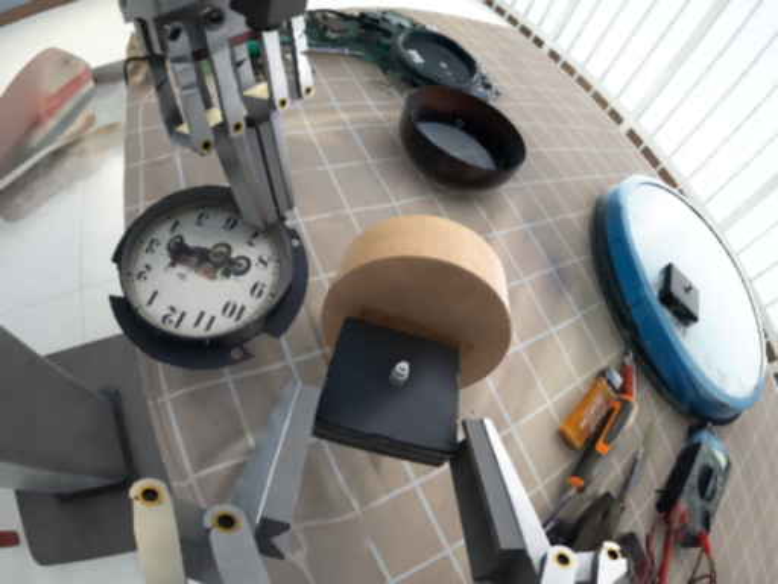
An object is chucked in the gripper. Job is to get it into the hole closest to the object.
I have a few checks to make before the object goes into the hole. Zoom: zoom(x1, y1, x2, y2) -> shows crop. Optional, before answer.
zoom(260, 250, 520, 510)
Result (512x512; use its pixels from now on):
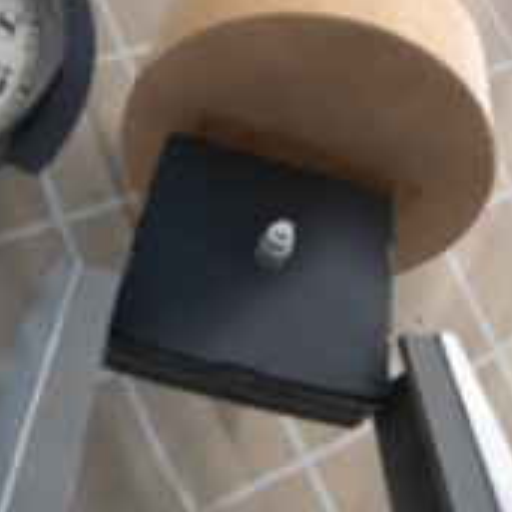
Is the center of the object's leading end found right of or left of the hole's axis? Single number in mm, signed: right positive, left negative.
-6.8
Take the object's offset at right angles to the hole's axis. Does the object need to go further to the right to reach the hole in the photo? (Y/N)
Y
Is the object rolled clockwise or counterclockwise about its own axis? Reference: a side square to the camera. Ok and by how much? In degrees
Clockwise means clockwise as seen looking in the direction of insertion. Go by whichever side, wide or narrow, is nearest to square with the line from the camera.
clockwise, 10.2 degrees
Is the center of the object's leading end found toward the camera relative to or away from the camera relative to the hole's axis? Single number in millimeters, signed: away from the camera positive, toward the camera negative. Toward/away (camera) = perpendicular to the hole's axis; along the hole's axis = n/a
-3.4
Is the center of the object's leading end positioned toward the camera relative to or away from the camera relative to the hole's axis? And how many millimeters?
toward, 3.4 mm
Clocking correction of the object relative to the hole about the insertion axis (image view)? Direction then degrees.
CW 4.2 deg
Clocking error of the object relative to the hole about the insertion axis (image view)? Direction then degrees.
CCW 4.2 deg
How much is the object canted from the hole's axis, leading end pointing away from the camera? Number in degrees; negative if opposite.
-1.8
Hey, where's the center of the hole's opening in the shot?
x=304, y=173
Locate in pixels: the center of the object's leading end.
x=275, y=180
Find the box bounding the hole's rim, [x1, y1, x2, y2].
[183, 108, 426, 230]
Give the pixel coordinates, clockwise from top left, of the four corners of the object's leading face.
x=170, y=126, x=394, y=191, x=371, y=227, x=159, y=167
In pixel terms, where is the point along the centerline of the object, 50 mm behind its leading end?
x=245, y=363
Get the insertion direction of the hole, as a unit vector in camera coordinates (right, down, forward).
[0.15, -0.62, 0.77]
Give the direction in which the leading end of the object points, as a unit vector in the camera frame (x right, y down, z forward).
[0.14, -0.65, 0.75]
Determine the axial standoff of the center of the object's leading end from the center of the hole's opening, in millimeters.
6.9 mm
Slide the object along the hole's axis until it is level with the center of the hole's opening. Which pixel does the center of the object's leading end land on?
x=279, y=160
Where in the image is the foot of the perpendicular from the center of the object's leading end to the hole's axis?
x=302, y=193
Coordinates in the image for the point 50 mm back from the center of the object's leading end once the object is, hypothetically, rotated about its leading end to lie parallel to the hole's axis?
x=243, y=359
